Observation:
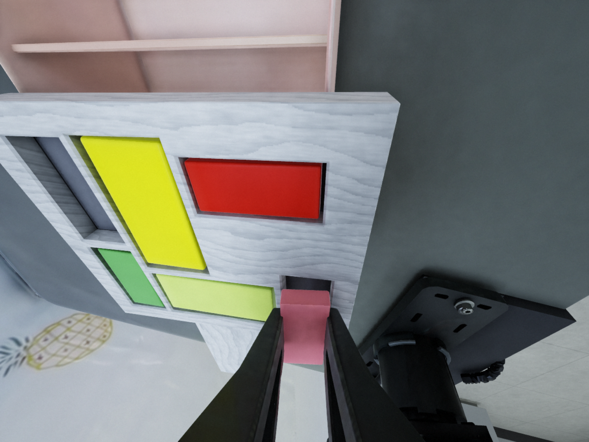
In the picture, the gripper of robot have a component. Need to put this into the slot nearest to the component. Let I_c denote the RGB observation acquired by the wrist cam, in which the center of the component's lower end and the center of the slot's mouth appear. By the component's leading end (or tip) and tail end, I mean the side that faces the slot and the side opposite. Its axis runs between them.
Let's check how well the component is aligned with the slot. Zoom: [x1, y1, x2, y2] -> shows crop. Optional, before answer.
[250, 230, 390, 370]
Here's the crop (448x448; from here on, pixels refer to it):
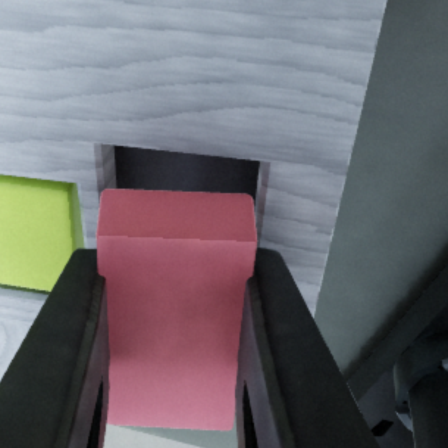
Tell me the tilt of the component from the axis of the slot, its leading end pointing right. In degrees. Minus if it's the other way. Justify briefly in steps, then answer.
Leading end at [172, 294]
10 mm back along its center line: [172, 364]
If it were straight, that would be at [163, 366]
The difference has a component of 7.9 px right
At about 7.75 px/mm, that's 7.9 / 7.75 = 1.0 mm
Its tail end leans asin(1.0 / 10) = 6° that way, so its leading end points left
Final answer: -6
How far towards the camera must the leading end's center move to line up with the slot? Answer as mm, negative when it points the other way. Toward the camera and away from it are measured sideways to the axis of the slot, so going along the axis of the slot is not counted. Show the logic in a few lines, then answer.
Leading end at [172, 294], slot at [178, 255]
Gap along the axis ≈ 6.0 mm
Pushed straight in, it lands at [177, 255]
Its miss has a component of 0.3 px closer to the camera
Scale that way ≈ 3.81 px/mm
Offset = 0.3 / 3.81 = 0.1 mm
Final answer: -0.1
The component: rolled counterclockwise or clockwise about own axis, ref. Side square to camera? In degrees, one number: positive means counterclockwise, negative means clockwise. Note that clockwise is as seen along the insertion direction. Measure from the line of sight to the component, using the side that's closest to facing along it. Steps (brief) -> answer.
Across its leading end, its midline runs from [105, 291] to [240, 297]
Square to the camera, that would run from [105, 291] to [240, 296]
So it's rolled about 1° clockwise
Final answer: -1
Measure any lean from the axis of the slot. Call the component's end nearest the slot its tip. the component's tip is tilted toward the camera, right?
no
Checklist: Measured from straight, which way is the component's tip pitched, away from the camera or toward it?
The tip is pitched 5° away from the camera.
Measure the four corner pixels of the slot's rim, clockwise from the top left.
[96, 144], [267, 163], [244, 343], [112, 324]
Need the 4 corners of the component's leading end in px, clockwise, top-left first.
[101, 185], [253, 190], [230, 381], [109, 375]
